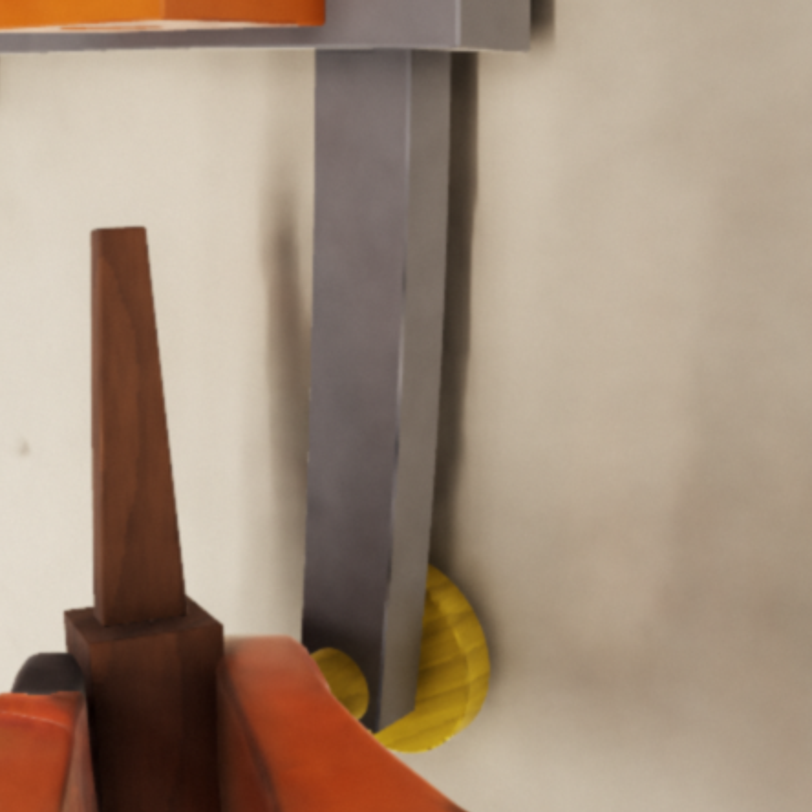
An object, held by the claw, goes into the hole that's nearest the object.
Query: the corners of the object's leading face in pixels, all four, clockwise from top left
(89, 229), (98, 228), (147, 225), (136, 227)
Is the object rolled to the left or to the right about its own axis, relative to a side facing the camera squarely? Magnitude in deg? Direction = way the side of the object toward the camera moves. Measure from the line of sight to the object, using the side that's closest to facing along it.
15° right
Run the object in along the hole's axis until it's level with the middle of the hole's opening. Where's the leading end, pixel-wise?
(111, 26)
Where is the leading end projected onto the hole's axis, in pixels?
(116, 228)
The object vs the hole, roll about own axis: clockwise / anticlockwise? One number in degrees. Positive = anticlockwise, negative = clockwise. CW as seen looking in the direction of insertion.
-15
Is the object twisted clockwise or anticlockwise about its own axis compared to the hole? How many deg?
15° clockwise
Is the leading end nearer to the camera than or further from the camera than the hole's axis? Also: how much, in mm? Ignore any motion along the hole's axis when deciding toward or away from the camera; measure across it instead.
Hard to tell from this view: probably between 9.0 mm nearer and 14.0 mm further. A closer look or another angle would help.
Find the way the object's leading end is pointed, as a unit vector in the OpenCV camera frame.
[-0.05, -1.00, -0.04]
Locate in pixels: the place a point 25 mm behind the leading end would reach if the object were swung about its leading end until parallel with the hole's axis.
(126, 465)
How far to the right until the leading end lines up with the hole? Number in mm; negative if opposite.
-0.2
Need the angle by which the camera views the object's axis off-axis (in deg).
88
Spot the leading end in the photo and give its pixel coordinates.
(117, 227)
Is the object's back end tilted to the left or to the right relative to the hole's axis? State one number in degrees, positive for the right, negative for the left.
1
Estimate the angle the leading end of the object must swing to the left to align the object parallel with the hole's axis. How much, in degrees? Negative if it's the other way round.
-1
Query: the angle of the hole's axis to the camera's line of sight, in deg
88
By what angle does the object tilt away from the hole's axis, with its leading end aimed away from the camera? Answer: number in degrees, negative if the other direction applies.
10
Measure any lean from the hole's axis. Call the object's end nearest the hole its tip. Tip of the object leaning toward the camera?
No
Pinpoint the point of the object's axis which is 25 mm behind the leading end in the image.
(132, 475)
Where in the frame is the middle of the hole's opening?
(109, 26)
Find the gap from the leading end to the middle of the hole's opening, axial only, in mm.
19.9
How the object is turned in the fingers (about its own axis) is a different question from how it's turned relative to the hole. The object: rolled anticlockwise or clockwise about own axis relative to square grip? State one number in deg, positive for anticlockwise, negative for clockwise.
-15
